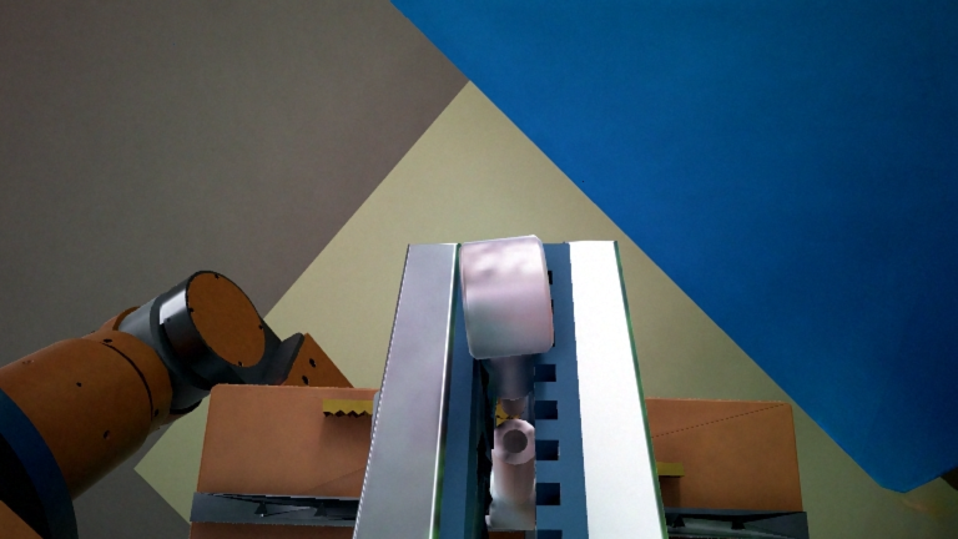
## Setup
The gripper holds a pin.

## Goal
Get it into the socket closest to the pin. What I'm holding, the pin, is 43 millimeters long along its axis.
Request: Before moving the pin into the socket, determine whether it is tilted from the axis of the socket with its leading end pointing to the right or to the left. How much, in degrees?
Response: Right, 3°

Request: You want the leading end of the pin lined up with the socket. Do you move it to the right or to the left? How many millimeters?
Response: Right, 0.9 mm

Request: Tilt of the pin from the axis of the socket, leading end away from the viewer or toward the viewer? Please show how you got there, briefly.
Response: If it were straight, the pin would be seen about 22° from end-on
It's seen about 14° from end-on
Its back end leans 22 - 14 = 8° toward the viewer, so its leading end points away from the viewer
Answer: Away

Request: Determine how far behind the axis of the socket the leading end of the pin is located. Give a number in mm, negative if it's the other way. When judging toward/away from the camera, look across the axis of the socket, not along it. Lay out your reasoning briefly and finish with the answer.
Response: Leading end at (513, 404), socket at (514, 441)
Gap along the axis ≈ 3.0 mm
Pushed straight in, it lands at (512, 413)
Its miss has a component of 27.6 px away from the viewer
Scale that way ≈ 7.08 px/mm
Offset = 27.6 / 7.08 = 3.9 mm
Answer: +3.9
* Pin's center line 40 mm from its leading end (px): (504, 287)
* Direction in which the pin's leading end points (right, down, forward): [0.06, 0.41, 0.91]
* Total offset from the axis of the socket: 4.0 mm
